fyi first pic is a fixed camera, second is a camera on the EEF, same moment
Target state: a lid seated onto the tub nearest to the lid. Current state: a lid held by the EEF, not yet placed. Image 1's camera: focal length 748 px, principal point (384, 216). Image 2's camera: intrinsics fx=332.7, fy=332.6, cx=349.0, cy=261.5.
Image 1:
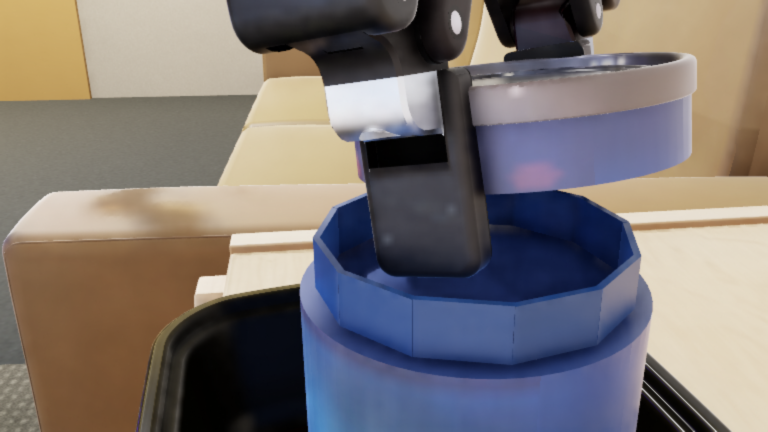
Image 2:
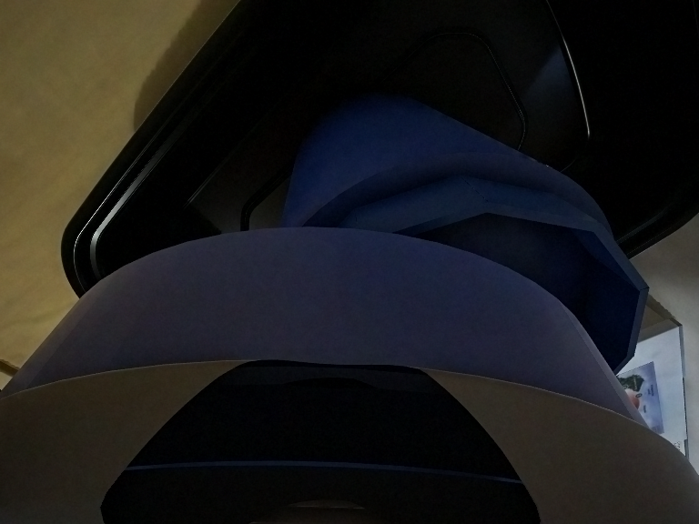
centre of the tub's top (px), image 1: (474, 228)
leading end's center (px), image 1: (517, 158)
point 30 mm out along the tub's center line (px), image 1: (480, 85)
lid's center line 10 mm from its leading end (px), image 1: (515, 114)
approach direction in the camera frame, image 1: [0.01, 0.93, 0.38]
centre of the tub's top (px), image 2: (457, 373)
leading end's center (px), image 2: (330, 423)
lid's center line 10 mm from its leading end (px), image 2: (325, 502)
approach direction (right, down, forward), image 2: [-0.07, -0.53, 0.85]
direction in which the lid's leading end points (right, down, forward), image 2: [0.01, -0.65, 0.76]
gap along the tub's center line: 8.8 mm
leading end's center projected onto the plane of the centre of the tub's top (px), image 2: (329, 377)
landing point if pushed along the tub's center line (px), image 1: (515, 194)
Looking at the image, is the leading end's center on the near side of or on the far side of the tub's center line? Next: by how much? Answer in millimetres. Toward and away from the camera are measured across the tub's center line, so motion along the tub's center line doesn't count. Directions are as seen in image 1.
far side, 21.7 mm
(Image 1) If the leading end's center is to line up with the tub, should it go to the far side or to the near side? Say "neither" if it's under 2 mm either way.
near side
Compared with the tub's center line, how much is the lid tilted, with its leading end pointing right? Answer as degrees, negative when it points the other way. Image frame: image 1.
7
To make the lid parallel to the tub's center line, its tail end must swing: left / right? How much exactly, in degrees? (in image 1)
right, 7 degrees
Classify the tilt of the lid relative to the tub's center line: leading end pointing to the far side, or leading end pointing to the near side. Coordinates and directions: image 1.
near side
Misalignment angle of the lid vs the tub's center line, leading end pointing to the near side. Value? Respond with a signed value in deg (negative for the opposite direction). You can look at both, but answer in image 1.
7
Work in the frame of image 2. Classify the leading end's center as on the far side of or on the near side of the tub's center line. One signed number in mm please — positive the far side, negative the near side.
-6.2
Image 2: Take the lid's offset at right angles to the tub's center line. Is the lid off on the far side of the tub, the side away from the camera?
No
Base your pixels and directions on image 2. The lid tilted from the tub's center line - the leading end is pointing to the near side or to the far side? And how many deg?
near side, 7 degrees
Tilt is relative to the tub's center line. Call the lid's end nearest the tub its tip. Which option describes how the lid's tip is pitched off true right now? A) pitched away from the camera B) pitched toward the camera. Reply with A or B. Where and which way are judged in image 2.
B
